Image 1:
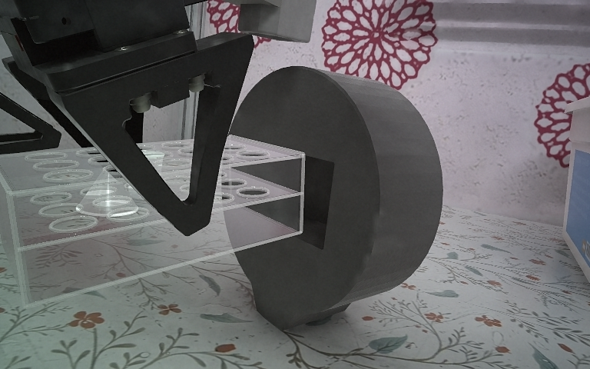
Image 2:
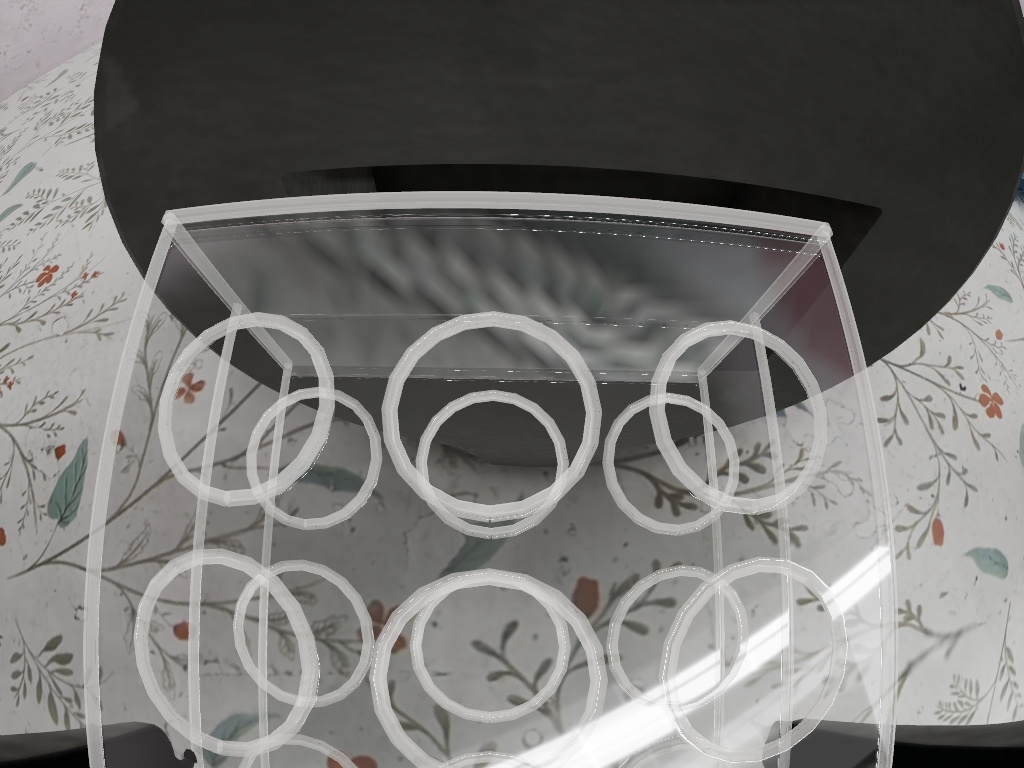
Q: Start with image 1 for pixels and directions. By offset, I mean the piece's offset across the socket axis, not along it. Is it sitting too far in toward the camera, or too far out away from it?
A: Too far out away from it
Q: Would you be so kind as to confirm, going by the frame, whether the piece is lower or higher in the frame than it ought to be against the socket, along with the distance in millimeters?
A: Higher, 6.8 mm
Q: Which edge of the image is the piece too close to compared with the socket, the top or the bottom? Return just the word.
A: top
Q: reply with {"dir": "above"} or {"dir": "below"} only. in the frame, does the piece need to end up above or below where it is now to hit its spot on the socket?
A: {"dir": "below"}
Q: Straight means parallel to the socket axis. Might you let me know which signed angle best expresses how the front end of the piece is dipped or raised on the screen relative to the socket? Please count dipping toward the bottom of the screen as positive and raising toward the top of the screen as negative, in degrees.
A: -6.1°
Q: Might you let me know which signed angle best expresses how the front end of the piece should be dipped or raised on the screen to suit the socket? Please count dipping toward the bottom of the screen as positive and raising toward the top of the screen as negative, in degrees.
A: +6.1°
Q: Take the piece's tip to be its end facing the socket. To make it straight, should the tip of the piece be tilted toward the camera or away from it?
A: The tip should be tilted 1.9° away from the camera.
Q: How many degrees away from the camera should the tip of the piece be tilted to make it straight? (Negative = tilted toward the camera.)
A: 1.9°
